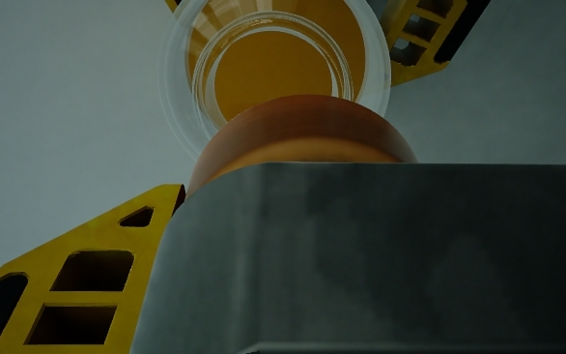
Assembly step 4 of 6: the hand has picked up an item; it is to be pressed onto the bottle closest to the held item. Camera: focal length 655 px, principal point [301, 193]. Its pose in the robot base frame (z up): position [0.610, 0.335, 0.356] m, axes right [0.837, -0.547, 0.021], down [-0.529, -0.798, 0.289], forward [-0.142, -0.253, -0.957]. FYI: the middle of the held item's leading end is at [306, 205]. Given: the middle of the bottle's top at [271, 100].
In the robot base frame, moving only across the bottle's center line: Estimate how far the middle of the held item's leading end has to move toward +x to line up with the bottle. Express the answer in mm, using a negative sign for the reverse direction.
5
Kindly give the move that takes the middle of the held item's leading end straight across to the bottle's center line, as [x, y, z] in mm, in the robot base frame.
[4.6, 20.7, 0.0]
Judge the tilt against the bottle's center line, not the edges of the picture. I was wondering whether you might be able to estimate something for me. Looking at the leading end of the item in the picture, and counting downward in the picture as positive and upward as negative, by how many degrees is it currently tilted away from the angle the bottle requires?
-9.0°
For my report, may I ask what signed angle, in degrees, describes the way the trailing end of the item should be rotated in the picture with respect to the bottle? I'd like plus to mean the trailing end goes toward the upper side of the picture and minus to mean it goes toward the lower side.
+9.0°
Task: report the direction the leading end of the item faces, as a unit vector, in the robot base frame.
[0.07, 0.14, -0.99]
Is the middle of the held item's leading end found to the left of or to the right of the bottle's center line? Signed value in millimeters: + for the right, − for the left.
7
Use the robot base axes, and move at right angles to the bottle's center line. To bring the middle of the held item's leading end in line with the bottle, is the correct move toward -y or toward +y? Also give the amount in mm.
+y, 21 mm
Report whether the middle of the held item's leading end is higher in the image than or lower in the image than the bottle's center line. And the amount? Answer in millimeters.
lower, 20 mm
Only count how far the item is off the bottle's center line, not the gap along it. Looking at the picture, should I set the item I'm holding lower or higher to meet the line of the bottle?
higher
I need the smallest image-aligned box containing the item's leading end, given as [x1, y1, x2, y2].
[188, 92, 423, 302]
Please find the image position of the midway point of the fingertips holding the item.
[308, 199]
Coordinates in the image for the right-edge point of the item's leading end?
[423, 203]
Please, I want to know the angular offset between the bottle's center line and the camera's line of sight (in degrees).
8.8 degrees
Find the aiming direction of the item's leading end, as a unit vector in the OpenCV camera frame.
[-0.04, -0.44, 0.90]
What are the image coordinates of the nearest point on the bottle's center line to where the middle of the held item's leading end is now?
[269, 111]
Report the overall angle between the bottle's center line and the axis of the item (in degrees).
9.1 degrees
